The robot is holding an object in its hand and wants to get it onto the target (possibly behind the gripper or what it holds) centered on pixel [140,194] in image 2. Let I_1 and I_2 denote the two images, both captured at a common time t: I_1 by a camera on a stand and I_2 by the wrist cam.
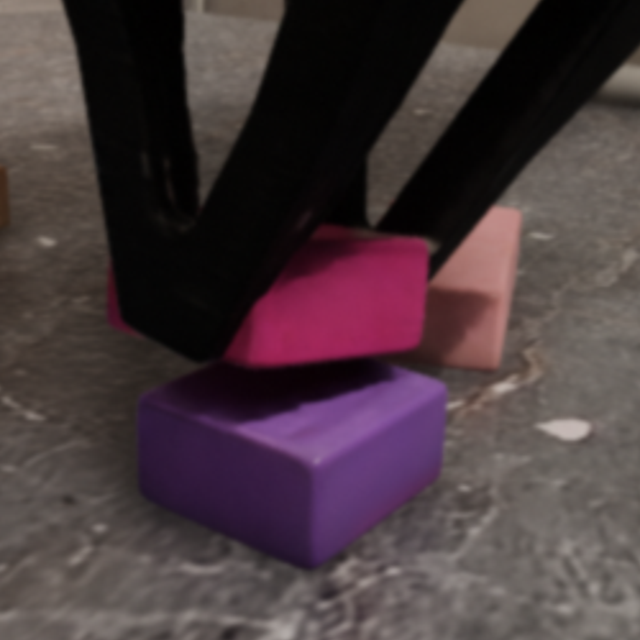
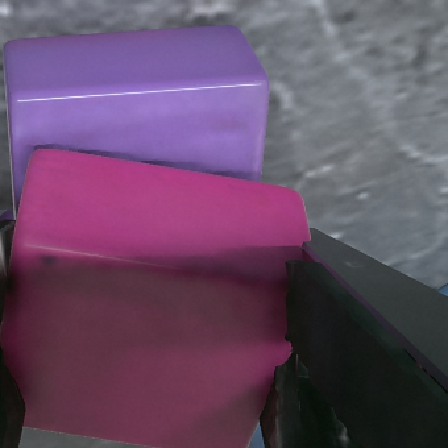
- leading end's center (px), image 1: (264, 340)
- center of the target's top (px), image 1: (297, 386)
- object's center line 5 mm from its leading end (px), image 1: (267, 303)
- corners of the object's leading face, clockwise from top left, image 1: (101, 328), (273, 316), (423, 352), (252, 372)
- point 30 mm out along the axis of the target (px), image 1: (305, 163)
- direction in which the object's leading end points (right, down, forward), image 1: [-0.09, 0.99, 0.11]
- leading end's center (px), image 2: (143, 260)
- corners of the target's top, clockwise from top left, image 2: (6, 96), (275, 77), (253, 276), (20, 298)
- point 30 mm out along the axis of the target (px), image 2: (195, 386)
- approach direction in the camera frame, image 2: [-0.12, -0.52, 0.85]
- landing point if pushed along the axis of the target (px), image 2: (136, 235)
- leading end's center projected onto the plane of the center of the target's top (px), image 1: (263, 373)

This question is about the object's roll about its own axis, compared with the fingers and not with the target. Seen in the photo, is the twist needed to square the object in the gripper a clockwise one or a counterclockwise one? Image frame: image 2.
It's a counterclockwise twist.

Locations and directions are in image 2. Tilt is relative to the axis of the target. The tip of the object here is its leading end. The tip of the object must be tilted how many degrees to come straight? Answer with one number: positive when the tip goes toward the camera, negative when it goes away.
-3°

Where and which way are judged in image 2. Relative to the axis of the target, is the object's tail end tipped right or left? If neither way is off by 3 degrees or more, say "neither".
left

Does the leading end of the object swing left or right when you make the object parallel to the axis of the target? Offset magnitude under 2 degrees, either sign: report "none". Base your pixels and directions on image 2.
left

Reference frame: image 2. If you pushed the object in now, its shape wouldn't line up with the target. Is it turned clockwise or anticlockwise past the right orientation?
It's turned clockwise past it.

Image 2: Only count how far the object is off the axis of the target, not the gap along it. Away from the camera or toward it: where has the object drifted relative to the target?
Away from it

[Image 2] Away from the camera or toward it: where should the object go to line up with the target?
Toward it
